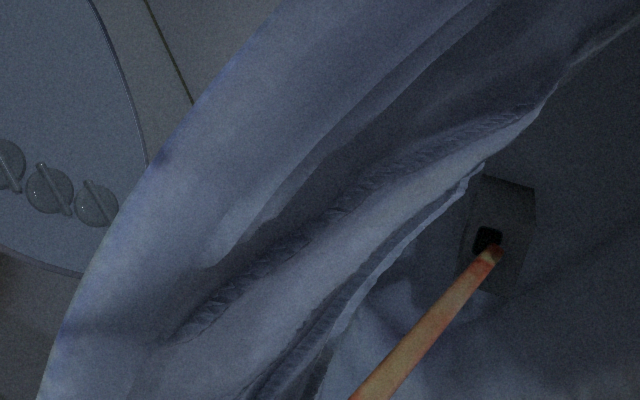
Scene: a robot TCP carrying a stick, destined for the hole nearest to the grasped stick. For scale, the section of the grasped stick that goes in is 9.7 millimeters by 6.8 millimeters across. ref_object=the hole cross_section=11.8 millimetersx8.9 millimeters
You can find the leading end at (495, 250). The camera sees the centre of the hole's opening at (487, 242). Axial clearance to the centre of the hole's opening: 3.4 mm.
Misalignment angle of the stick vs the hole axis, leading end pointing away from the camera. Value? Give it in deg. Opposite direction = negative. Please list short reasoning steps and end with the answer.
Leading end at (495, 250)
50 mm back along its center line: (459, 292)
If it were straight, that would be at (490, 310)
The difference has a component of 11.9 px toward the camera
At about 2.7 px/mm, that's 11.9 / 2.7 = 4.4 mm
Its rear end leans asin(4.4 / 50) = 5° that way, so its leading end points away from the camera
So: 5
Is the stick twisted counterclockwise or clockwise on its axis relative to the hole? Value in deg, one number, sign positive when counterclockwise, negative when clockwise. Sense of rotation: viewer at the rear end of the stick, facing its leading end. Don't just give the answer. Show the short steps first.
Across its leading end, its midline runs from (488, 245) to (502, 255)
Matched to the hole, that would run from (487, 247) to (503, 253)
So it's rolled about 16° clockwise
So: -16
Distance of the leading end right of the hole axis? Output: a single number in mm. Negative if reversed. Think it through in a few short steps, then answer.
Leading end at (495, 250), hole at (487, 242)
Gap along the axis ≈ 3.4 mm
Pushed straight in, it lands at (495, 247)
Its miss has a component of 9.0 px right
Scale that way ≈ 2.58 px/mm
Offset = 9.0 / 2.58 = 3.5 mm
So: 3.5
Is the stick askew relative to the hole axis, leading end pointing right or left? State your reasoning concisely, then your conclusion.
Leading end at (495, 250)
50 mm back along its center line: (459, 292)
If it were straight, that would be at (490, 310)
The difference has a component of 32.6 px left
At about 3.1 px/mm, that's 32.6 / 3.1 = 10.5 mm
Its rear end leans asin(10.5 / 50) = 12° that way, so its leading end points right
So: right
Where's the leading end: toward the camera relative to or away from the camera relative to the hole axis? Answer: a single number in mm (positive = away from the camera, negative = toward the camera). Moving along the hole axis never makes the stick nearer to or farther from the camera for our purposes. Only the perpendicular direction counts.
1.4
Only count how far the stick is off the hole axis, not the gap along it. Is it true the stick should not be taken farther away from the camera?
Yes
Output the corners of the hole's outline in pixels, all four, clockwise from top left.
(480, 226), (502, 233), (493, 259), (471, 252)
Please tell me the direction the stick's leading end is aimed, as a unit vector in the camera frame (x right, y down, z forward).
[0.45, -0.22, 0.86]
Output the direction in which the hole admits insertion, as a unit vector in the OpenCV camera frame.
[0.26, -0.33, 0.91]
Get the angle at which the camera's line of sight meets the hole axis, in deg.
23°
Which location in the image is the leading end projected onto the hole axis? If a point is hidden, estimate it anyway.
(486, 246)
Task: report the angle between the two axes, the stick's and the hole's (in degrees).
13°
